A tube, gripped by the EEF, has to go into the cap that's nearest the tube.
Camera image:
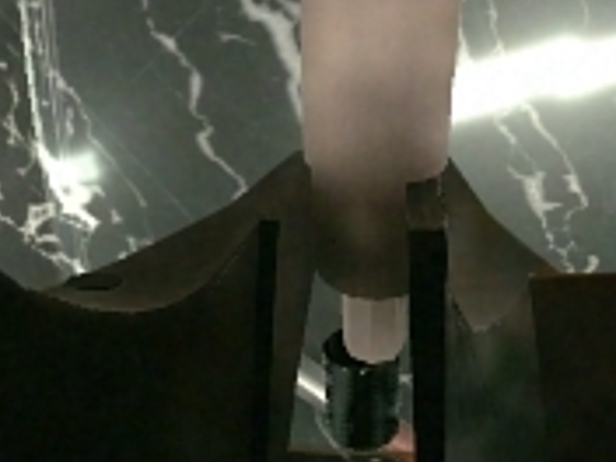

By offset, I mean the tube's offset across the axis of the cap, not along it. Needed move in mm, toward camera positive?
-3.2 mm

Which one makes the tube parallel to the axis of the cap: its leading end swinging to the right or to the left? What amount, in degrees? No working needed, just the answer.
0.2° left

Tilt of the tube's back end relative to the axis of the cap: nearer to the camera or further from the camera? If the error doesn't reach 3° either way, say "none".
nearer

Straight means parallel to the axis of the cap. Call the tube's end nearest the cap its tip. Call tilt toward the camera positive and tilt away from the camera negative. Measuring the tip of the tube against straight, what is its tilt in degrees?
-10.4°
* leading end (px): (373, 341)
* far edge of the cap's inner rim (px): (362, 328)
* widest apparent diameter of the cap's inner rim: 65 px
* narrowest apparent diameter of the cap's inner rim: 38 px
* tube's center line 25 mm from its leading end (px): (373, 254)
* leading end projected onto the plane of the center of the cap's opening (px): (374, 355)
